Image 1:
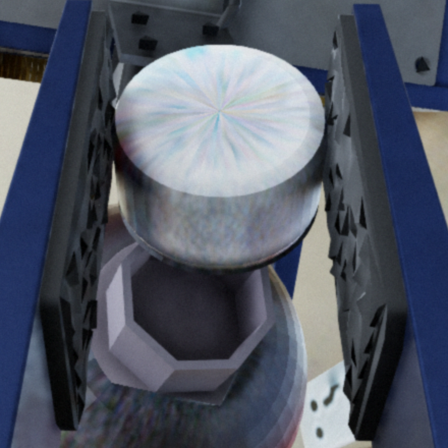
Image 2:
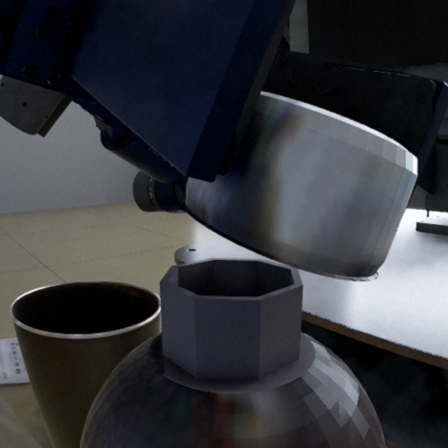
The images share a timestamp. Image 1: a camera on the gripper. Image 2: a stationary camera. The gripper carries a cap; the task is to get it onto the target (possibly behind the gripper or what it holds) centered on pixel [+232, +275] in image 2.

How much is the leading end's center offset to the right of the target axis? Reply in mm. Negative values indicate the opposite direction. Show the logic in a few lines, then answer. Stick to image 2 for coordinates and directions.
Leading end at (281, 235), target at (232, 275)
Gap along the axis ≈ 9.8 mm
Pushed straight on, it lands at (280, 295)
Its miss has a component of 47.3 px to the right
Scale that way ≈ 5.91 px/mm
Offset = 47.3 / 5.91 = 8.0 mm
Final answer: 8.0
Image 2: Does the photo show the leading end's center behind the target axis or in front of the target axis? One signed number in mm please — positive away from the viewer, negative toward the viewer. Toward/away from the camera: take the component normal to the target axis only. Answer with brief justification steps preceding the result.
Image 2: leading end at (281, 235), target at (232, 275)
Image 1: leading end at (217, 190), target at (198, 291)
Let g be the gap along the axis, d the offset away from image 2's camera, and s the offset to the right in image 2
s ≈ 8.0 mm
In image 2 it looks 6.0 mm out along the axis: 0.95 g + 0.3 d - 0.02 s = 6.0
In image 1 it looks 14.2 mm out along the axis: 0.41 g - 0.91 d + 0.04 s = 14.2
Solving: g = 9.9 mm, d = -10.8 mm
Final answer: -10.8
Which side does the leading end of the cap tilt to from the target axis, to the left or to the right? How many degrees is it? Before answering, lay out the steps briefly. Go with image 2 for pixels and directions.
Leading end at (281, 235)
10 mm back along its center line: (304, 174)
If it were straight, that would be at (281, 169)
The difference has a component of 23.1 px to the right
At about 6.63 px/mm, that's 23.1 / 6.63 = 3.5 mm
Its tail end leans asin(3.5 / 10) = 20° that way, so its leading end points to the left
Final answer: Left, 20 degrees
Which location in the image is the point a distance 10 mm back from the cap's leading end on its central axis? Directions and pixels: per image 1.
(218, 149)
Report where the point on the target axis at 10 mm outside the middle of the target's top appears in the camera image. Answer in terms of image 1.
(215, 270)
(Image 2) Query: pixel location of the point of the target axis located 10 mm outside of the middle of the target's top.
(232, 221)
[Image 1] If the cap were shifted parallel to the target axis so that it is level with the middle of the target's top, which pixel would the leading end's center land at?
(201, 214)
